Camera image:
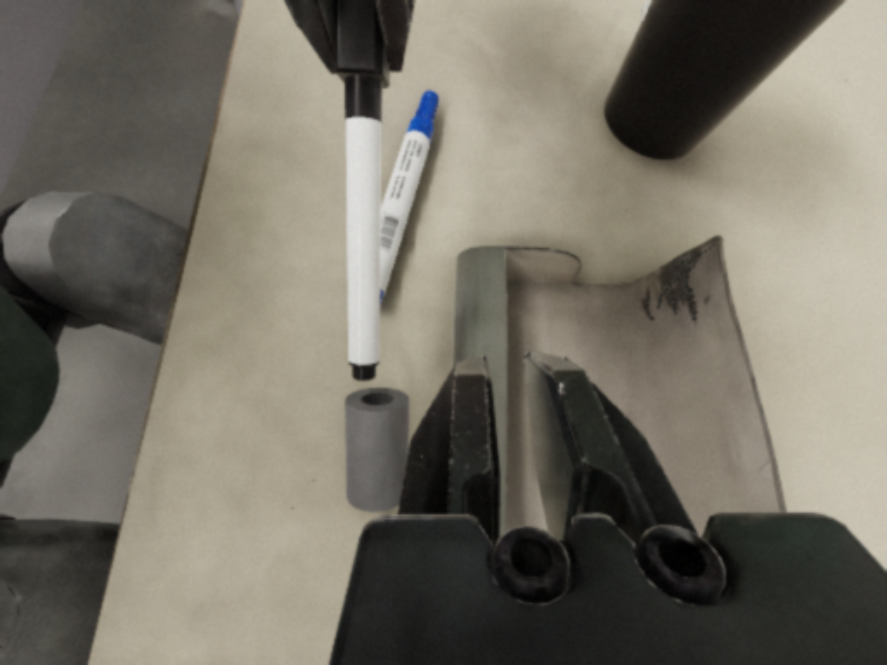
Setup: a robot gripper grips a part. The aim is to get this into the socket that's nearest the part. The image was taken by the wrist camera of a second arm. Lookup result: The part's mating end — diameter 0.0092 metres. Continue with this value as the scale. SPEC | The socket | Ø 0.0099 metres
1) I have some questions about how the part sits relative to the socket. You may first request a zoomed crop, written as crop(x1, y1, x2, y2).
crop(310, 260, 490, 440)
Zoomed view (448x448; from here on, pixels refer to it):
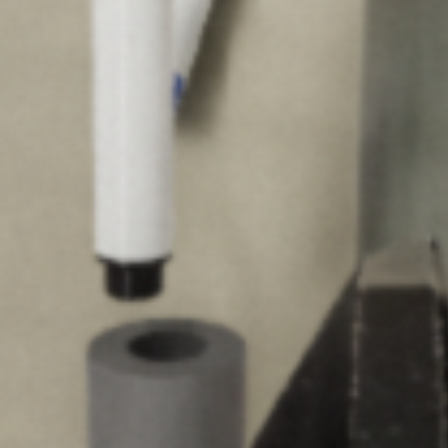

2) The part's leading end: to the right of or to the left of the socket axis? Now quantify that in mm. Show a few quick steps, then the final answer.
Leading end at [134, 291], socket at [167, 345]
Gap along the axis ≈ 5.9 mm
Pushed straight in, it lands at [134, 337]
Its miss has a component of 33.2 px to the left
Scale that way ≈ 8.27 px/mm
Offset = 33.2 / 8.27 = 4.0 mm
So: left, 4.0 mm

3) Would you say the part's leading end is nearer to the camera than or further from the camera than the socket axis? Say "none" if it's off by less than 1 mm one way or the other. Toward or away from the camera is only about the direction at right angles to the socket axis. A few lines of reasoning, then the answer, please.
Leading end at [134, 291], socket at [167, 345]
Gap along the axis ≈ 5.9 mm
Pushed straight in, it lands at [134, 337]
Its miss has a component of 9.4 px further from the camera
Scale that way ≈ 3.07 px/mm
Offset = 9.4 / 3.07 = 3.1 mm
So: further
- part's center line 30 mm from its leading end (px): [134, 46]
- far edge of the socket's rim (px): [167, 330]
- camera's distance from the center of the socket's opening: 12.9 cm
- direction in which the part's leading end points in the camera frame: [-0.04, 0.97, 0.23]
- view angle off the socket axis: 68 degrees
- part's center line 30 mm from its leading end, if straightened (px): [133, 46]
